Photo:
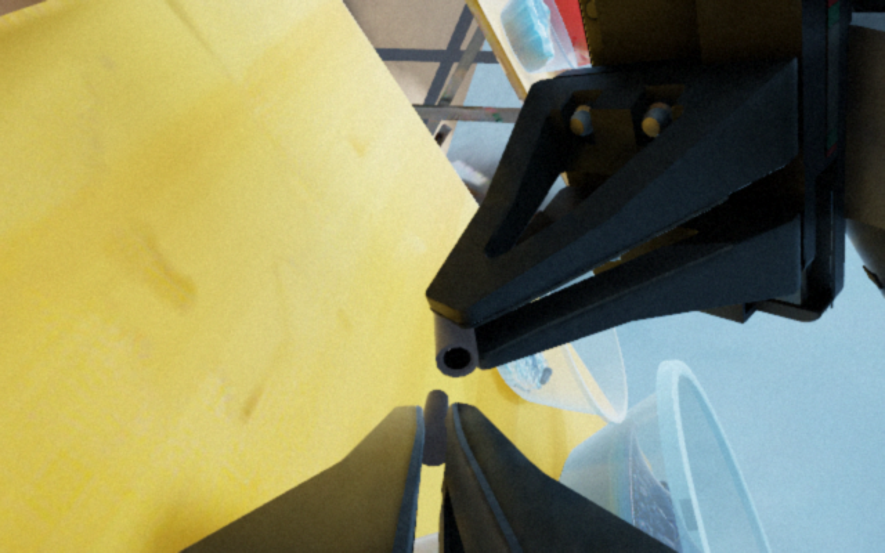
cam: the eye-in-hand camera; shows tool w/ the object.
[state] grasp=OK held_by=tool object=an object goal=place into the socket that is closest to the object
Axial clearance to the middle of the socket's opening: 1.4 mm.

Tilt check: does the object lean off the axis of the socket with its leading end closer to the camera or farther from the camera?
farther

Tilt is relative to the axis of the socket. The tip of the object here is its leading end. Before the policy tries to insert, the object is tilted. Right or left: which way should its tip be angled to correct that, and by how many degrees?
Left, 4 degrees

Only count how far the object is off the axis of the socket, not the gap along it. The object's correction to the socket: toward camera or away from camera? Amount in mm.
Toward camera, 8.3 mm.

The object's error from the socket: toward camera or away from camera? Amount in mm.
Away from camera, 8.3 mm.
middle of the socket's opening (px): (457, 360)
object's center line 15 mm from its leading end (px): (432, 447)
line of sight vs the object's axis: 33°
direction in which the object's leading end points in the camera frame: [0.05, -0.35, 0.94]
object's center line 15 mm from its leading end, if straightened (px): (438, 457)
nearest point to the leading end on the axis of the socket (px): (457, 365)
